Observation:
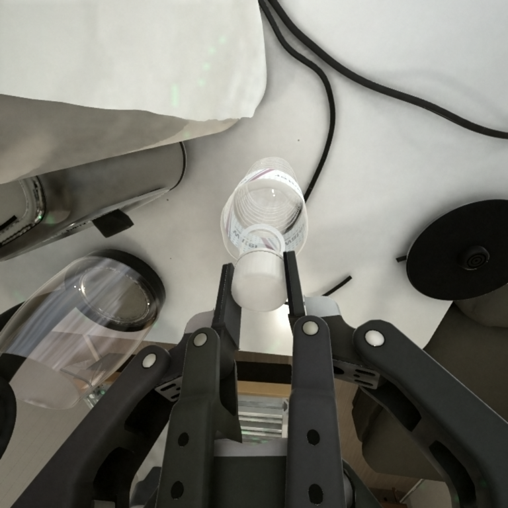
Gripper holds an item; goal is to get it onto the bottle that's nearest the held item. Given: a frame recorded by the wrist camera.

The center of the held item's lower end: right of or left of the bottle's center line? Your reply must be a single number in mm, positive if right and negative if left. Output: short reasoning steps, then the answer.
Leading end at (261, 269), bottle at (259, 261)
Gap along the axis ≈ 4.6 mm
Pushed straight on, it lands at (261, 264)
Its miss has a component of 3.1 px right
Scale that way ≈ 1.85 px/mm
Offset = 3.1 / 1.85 = 1.7 mm
=> +1.7

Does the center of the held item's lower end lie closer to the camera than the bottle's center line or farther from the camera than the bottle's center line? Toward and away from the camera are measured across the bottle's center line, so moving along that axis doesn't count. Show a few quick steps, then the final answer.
Leading end at (261, 269), bottle at (259, 261)
Gap along the axis ≈ 4.6 mm
Pushed straight on, it lands at (261, 264)
Its miss has a component of 2.7 px farther from the camera
Scale that way ≈ 1.57 px/mm
Offset = 2.7 / 1.57 = 1.7 mm
=> farther
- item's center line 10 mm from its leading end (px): (260, 282)
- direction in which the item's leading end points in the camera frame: [0.06, -0.58, 0.81]
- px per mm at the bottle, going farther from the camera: 1.6
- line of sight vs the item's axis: 39 degrees
